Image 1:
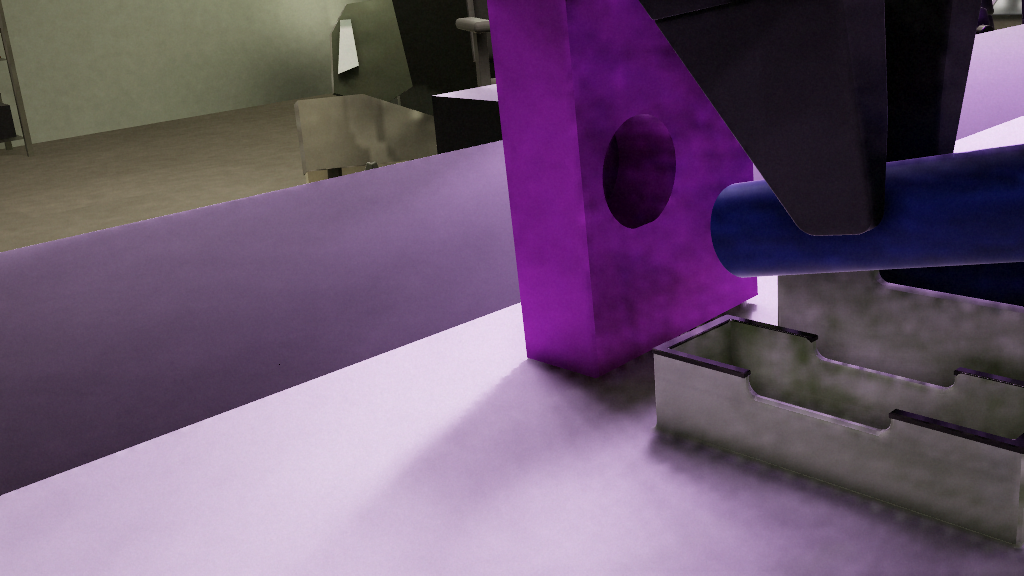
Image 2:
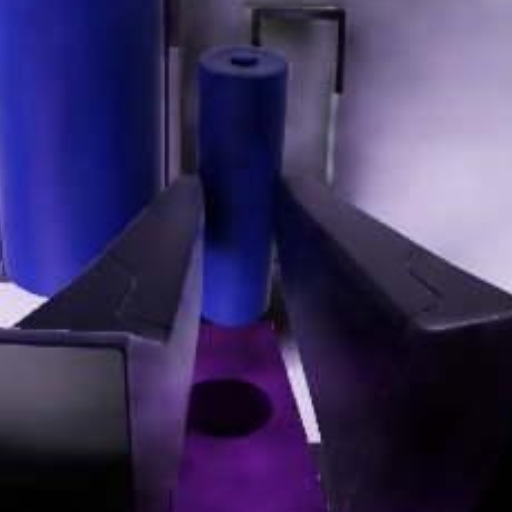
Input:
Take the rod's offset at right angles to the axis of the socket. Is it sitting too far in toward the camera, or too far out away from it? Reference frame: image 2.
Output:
Too far out away from it

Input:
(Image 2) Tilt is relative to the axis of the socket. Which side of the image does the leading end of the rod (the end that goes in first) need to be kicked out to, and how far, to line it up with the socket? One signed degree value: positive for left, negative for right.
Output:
-1.5°

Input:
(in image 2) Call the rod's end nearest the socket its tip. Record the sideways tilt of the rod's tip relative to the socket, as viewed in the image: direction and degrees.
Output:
Left, 1.5°

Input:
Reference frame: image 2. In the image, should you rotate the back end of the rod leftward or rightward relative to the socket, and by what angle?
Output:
Leftward, 1.5°

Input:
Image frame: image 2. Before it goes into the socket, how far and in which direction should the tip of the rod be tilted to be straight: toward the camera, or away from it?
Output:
12.1° toward the camera

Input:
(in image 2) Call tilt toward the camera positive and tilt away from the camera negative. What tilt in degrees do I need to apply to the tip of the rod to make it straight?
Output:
+12.1°
